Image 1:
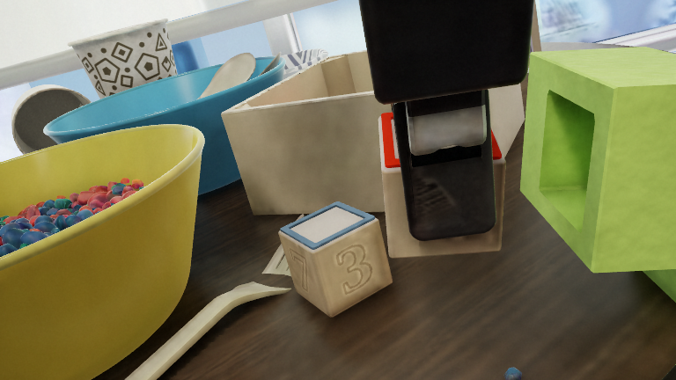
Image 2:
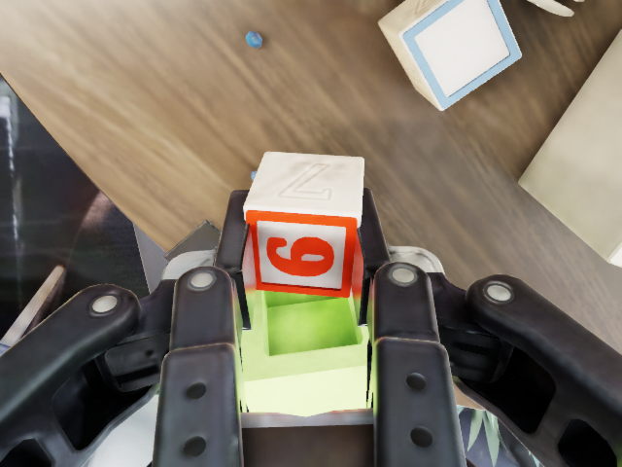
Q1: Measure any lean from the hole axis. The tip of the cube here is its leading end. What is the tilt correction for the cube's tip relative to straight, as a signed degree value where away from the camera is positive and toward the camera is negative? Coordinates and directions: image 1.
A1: +5°
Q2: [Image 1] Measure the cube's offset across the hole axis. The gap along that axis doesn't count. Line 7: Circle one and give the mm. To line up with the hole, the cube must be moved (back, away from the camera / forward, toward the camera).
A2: Forward, toward the camera, 3 mm
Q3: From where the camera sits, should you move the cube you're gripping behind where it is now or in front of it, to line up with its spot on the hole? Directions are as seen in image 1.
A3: In front
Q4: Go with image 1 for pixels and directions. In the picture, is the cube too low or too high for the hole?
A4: It's too low in the picture.
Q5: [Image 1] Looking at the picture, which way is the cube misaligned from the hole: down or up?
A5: Down
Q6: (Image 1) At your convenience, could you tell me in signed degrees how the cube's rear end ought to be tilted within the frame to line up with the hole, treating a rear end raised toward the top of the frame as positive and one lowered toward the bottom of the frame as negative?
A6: +2°
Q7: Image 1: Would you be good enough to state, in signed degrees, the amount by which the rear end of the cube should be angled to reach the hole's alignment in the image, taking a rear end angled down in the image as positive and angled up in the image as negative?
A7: -2°
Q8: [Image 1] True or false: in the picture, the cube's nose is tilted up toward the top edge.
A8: True
